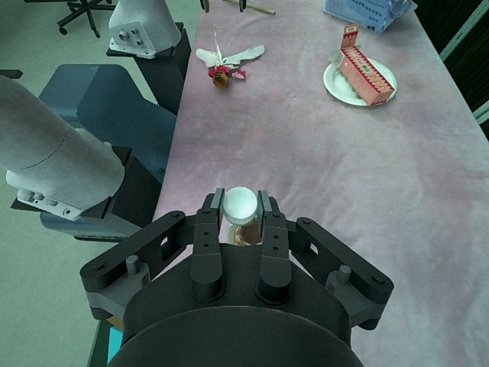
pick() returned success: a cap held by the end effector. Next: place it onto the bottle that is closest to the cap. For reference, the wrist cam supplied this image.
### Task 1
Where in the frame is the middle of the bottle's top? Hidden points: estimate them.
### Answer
[252, 231]
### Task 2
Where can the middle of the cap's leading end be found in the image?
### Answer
[240, 209]
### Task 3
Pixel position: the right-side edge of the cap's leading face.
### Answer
[256, 210]
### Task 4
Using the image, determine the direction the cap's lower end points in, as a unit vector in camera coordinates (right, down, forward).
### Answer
[-0.03, 0.49, 0.87]
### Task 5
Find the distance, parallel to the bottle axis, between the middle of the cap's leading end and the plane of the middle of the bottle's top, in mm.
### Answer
Can't tell exactly when looking along the axis: roughly 6 to 27 mm. A look from the side would settle it.
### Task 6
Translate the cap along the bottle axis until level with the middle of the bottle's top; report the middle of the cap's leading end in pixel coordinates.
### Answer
[241, 215]
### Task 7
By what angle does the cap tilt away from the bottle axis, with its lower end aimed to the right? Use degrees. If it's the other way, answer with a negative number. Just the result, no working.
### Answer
-4.4
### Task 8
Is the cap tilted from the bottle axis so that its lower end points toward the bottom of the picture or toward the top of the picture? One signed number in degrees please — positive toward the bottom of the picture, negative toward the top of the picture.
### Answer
3.8
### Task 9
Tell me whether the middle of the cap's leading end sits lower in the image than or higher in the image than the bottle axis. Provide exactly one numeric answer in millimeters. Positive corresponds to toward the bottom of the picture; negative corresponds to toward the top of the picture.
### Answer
-15.2
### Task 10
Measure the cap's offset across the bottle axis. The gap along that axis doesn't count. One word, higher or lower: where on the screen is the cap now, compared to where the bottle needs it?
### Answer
higher
